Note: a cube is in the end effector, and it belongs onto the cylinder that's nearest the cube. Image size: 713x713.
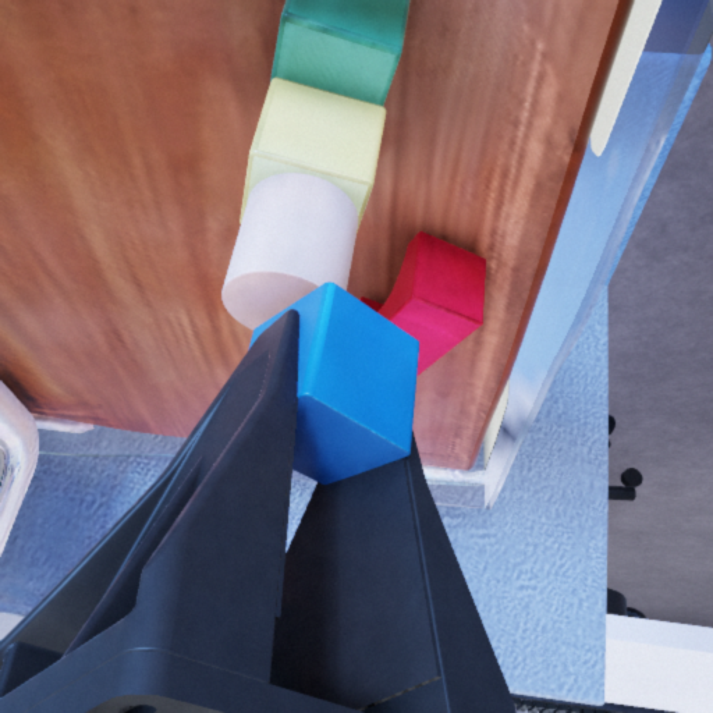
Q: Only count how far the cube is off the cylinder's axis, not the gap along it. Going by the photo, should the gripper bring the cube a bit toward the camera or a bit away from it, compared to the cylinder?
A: A bit toward the camera, 1.6 mm.

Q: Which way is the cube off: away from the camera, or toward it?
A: away

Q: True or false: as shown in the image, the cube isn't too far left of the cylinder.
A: True

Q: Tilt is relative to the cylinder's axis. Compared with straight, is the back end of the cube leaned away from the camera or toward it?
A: Toward the camera
